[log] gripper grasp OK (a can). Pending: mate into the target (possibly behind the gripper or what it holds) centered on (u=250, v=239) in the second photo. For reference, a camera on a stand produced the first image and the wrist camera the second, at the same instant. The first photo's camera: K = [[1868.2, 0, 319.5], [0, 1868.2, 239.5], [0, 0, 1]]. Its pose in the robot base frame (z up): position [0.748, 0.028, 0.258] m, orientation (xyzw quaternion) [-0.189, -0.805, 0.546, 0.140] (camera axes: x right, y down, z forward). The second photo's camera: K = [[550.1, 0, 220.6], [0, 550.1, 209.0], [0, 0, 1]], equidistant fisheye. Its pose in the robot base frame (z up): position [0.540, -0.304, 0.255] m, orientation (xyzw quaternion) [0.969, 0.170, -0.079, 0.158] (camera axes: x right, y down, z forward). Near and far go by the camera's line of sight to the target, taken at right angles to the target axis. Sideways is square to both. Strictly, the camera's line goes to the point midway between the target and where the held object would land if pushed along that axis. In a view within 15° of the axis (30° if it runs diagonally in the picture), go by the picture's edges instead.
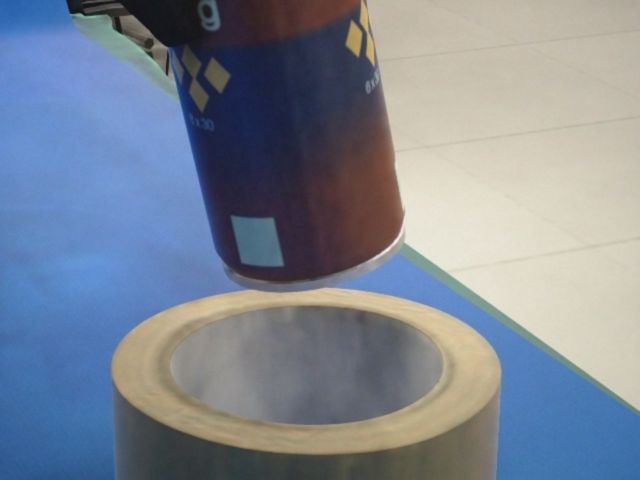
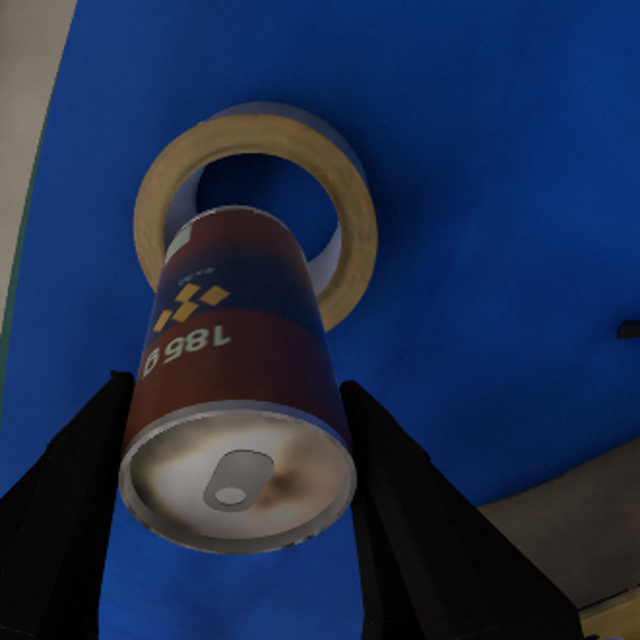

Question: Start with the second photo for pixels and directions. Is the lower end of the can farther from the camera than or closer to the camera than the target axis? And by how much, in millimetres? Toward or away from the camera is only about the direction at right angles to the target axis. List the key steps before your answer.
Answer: The second photo: leading end at [234, 268], target at [250, 239]
The first photo: leading end at [314, 247], target at [309, 361]
Let g be the gap along the axis, d the offset away from the second photo's camera, and s the offset to the right in the second photo
s ≈ -0.6 mm
In the second photo it looks 12.0 mm out along the axis: 0.37 g + 0.93 d = 12.0
In the first photo it looks 30.6 mm out along the axis: 0.91 g + 0.39 d - 0.16 s = 30.6
Solving: g = 33.7 mm, d = -0.5 mm
Final answer: Closer, 0.5 mm

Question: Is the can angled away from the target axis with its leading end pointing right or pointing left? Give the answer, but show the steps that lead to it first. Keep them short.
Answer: Leading end at [234, 268]
50 mm back along its center line: [236, 350]
If it were straight, that would be at [202, 334]
The difference has a component of 37.3 px right
At about 3.47 px/mm, that's 37.3 / 3.47 = 10.7 mm
Its rear end leans asin(10.7 / 50) = 12° that way, so its leading end points left
Final answer: Left

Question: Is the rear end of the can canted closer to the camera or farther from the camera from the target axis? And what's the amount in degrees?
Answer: Farther, 1°
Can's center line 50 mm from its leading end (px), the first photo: [278, 77]
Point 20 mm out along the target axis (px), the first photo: [310, 294]
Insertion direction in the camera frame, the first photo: [-0.02, 0.93, 0.37]
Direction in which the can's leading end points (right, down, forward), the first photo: [0.19, 0.89, 0.42]
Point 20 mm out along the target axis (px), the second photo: [242, 256]
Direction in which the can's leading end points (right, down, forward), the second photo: [0.01, -0.38, 0.93]
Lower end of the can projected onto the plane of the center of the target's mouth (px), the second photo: [249, 238]
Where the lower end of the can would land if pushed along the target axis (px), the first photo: [311, 361]
